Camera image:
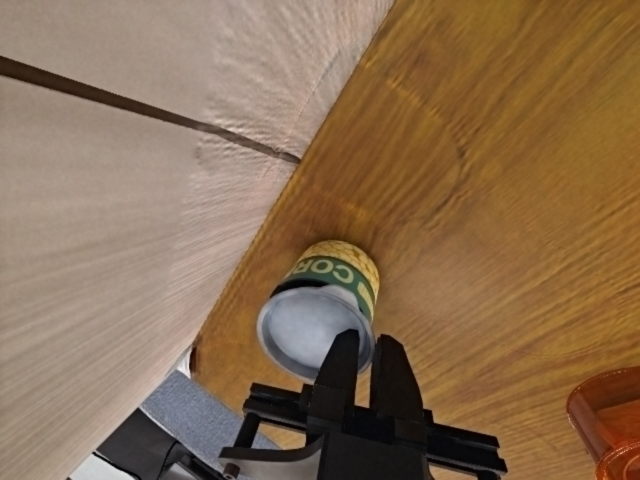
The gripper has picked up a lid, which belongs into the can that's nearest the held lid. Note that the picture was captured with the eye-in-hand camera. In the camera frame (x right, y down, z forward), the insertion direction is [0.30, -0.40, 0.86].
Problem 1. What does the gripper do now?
Swing the lid's rear end 5° to the left and 3° away from the viewer, pivoting on its leading end. Shift the lid 2.1 mm to the left and 2.9 mm away from the viewer. Then guide it straight in.
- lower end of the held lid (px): (316, 329)
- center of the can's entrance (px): (315, 324)
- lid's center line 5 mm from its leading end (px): (314, 336)
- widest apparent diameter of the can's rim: 104 px
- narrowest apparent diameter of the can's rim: 75 px
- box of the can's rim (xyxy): [269, 280, 366, 362]
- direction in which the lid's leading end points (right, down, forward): [0.20, -0.39, 0.90]
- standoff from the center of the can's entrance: 6.3 mm
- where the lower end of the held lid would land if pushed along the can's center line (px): (320, 322)
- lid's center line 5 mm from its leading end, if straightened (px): (313, 336)
